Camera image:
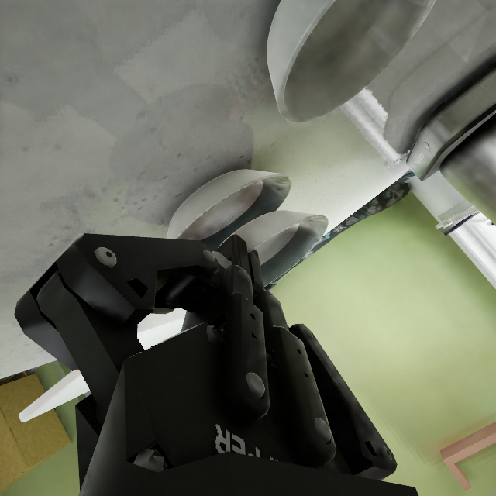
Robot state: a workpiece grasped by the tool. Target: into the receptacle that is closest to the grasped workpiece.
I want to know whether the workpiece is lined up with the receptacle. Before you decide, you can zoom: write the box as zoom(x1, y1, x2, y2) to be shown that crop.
zoom(130, 130, 400, 400)
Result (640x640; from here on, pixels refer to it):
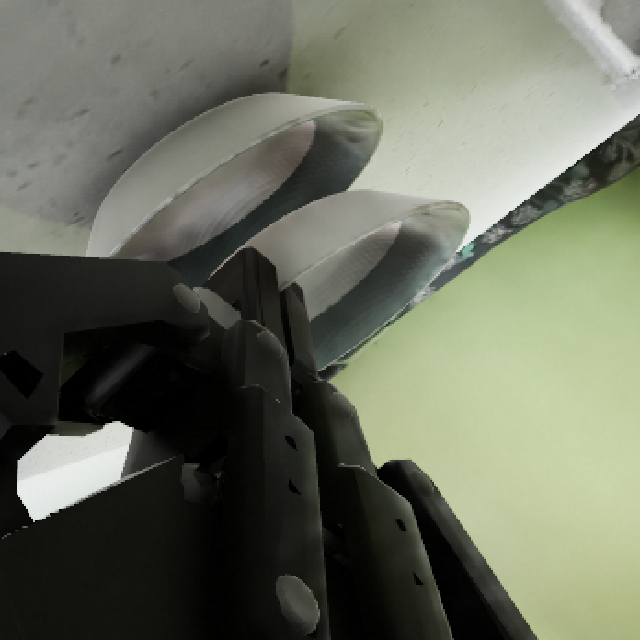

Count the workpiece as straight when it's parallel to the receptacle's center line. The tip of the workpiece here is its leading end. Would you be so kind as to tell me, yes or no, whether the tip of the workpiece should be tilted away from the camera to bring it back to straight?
No

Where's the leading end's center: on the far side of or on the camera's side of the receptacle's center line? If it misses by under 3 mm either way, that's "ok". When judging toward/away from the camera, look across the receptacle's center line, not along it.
far side

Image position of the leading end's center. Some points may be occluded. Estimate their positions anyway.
(279, 262)

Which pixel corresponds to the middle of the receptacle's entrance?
(237, 228)

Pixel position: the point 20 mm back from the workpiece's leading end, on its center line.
(324, 325)

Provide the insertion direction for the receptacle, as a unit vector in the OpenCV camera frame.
[-0.57, -0.80, 0.21]

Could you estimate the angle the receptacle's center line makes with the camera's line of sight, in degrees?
74 deg

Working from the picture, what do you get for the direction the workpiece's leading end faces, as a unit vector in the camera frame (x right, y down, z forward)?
[-0.55, -0.78, 0.30]

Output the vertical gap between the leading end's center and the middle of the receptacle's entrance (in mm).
11.8 mm

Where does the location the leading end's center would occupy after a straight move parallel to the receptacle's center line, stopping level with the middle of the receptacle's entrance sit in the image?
(252, 225)

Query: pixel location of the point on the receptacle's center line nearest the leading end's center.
(263, 266)

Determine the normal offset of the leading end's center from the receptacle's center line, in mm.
7.1 mm
